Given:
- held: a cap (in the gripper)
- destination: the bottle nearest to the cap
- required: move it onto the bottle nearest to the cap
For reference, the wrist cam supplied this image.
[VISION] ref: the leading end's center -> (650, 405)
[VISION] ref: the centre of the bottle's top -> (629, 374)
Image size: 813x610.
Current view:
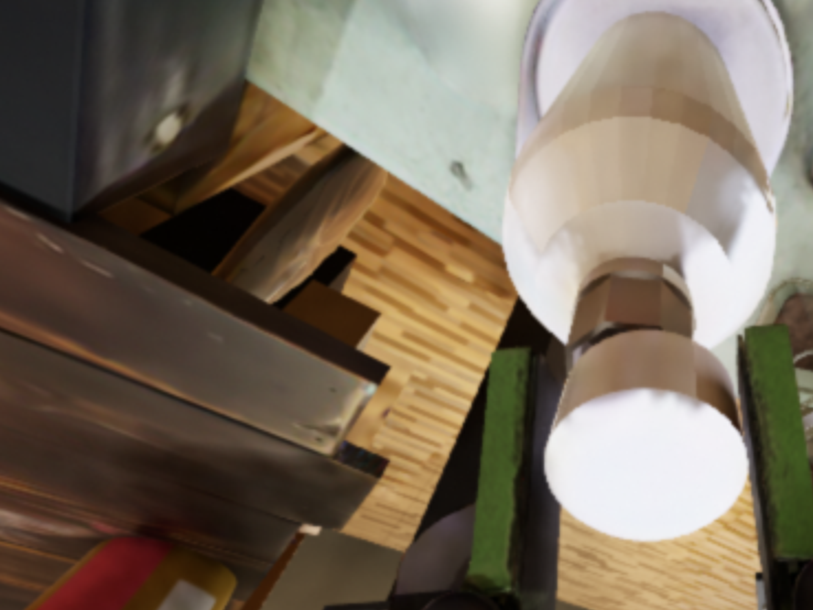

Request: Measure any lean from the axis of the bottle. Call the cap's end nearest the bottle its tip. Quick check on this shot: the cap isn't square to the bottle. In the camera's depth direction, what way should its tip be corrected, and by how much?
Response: Toward the camera, 8°
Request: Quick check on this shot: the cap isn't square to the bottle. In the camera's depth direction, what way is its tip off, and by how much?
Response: Away from the camera, 8°
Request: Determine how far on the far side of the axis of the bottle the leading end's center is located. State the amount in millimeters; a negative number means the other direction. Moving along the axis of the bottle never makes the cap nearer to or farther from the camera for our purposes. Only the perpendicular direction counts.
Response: -1
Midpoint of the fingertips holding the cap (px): (646, 365)
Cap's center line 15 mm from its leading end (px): (647, 457)
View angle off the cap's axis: 36°
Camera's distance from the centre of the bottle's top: 10.7 cm
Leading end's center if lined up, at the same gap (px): (626, 405)
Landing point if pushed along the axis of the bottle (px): (651, 373)
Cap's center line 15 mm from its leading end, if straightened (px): (647, 466)
